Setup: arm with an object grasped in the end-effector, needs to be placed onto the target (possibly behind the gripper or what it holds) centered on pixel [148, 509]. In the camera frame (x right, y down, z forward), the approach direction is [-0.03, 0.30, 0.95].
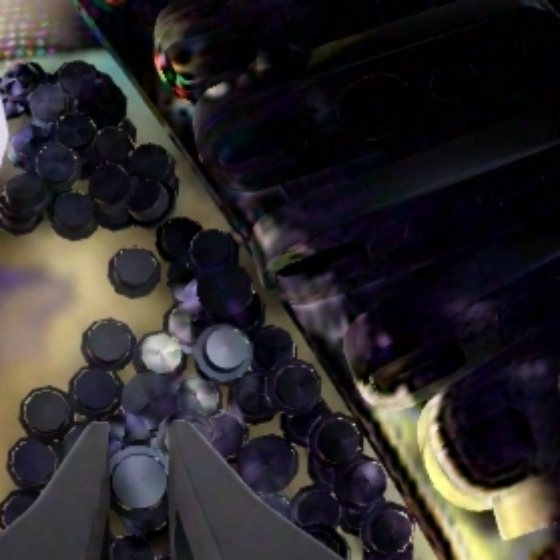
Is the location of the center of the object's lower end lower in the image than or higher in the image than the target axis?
higher
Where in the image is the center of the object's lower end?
x=138, y=483
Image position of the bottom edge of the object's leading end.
x=138, y=521
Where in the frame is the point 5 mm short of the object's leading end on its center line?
x=139, y=481
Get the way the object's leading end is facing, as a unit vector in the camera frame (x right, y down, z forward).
[-0.02, 0.32, 0.95]
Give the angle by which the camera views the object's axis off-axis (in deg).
5
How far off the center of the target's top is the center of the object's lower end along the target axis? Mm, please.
Hard to tell from nearly end-on: roughly 15 to 31 mm. A look from the side would help.
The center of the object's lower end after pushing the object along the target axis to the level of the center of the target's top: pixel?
x=132, y=491
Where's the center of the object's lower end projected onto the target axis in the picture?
x=157, y=505
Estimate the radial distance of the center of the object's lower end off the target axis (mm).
5
